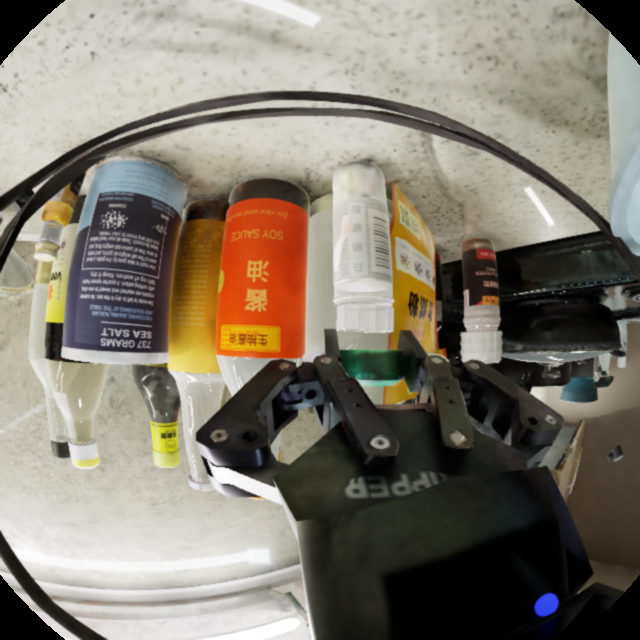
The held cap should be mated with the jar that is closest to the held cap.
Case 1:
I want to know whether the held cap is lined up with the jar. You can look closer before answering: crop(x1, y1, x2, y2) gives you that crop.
crop(290, 280, 440, 430)
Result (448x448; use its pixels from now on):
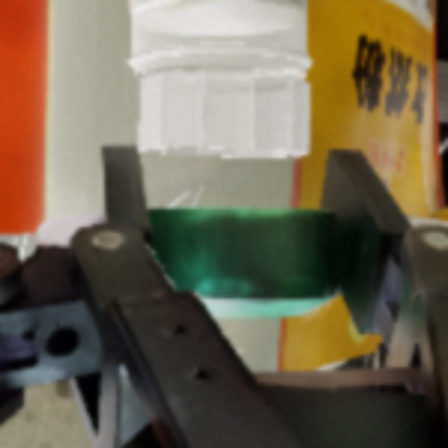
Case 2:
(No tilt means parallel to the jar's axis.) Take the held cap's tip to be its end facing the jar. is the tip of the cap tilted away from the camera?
yes
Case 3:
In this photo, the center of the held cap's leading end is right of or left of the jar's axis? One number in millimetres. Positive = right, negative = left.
2.8
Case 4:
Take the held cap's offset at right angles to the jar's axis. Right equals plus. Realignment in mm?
-2.8 mm
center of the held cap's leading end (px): (234, 211)
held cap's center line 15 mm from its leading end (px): (232, 288)
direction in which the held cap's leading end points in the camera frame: [0.03, -0.99, 0.14]
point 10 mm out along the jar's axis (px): (220, 201)
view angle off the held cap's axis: 88 deg
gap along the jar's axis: 11.9 mm
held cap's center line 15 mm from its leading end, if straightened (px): (232, 287)
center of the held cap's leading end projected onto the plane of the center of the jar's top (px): (235, 151)
